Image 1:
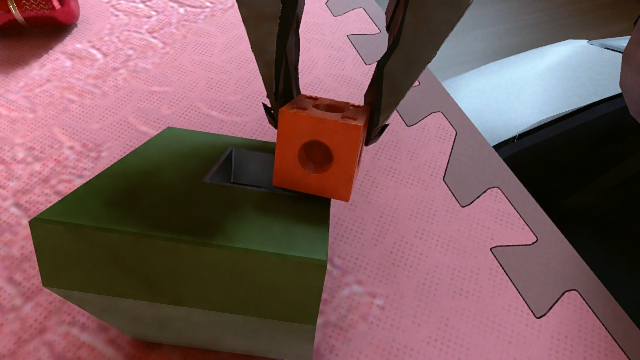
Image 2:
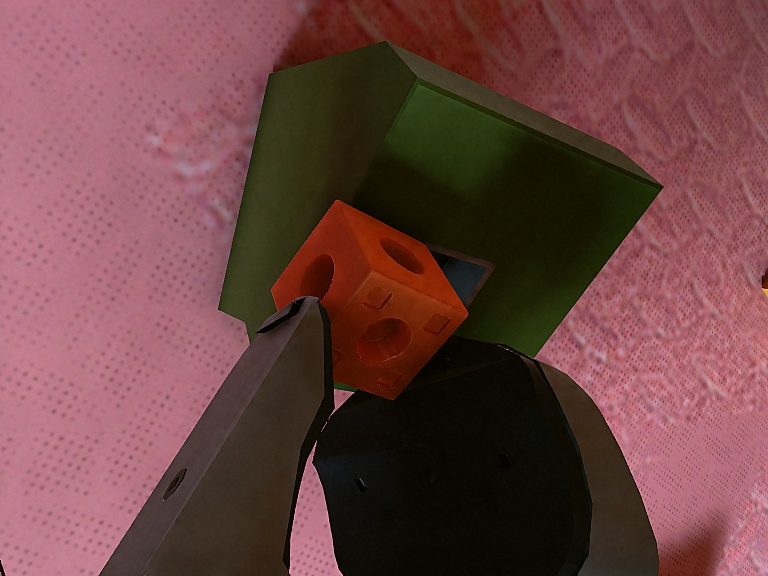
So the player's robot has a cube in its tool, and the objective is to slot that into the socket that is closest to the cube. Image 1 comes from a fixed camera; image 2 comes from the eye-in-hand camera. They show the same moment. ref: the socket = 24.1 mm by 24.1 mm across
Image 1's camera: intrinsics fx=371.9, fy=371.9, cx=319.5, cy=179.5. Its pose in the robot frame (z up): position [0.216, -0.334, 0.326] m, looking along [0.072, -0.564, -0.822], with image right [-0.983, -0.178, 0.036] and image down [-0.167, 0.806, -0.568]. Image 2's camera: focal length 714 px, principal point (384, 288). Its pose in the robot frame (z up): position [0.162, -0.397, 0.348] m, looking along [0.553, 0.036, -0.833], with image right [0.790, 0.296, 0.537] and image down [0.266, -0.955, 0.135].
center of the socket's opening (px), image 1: (263, 168)
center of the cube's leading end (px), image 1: (318, 178)
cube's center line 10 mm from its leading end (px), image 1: (323, 144)
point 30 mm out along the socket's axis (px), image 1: (272, 61)
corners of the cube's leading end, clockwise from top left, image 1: (293, 158), (358, 172), (348, 203), (271, 185)
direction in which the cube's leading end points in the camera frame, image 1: [-0.13, 0.89, 0.43]
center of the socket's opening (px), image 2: (405, 303)
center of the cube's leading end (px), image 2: (349, 266)
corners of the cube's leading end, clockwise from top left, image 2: (336, 197), (425, 243), (360, 325), (269, 289)
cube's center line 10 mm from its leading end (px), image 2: (365, 301)
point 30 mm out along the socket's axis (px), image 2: (466, 421)
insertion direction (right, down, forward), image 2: [-0.30, -0.60, 0.74]
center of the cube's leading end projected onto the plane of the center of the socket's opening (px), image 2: (345, 258)
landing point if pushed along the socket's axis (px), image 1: (317, 186)

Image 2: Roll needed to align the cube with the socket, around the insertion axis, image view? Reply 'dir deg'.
ccw 9

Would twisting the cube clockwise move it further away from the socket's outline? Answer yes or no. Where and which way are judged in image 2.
Yes

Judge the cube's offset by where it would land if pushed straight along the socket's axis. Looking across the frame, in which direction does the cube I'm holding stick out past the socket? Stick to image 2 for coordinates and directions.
To the left.

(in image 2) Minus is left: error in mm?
-6 mm

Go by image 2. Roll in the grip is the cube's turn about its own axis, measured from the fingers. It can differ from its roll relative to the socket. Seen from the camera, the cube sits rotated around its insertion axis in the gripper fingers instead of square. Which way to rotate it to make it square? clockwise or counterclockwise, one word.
counterclockwise

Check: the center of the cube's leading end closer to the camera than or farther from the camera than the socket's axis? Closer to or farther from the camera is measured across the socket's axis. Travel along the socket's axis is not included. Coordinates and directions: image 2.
closer

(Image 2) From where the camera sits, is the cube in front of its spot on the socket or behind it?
in front

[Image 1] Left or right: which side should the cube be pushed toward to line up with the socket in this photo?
left
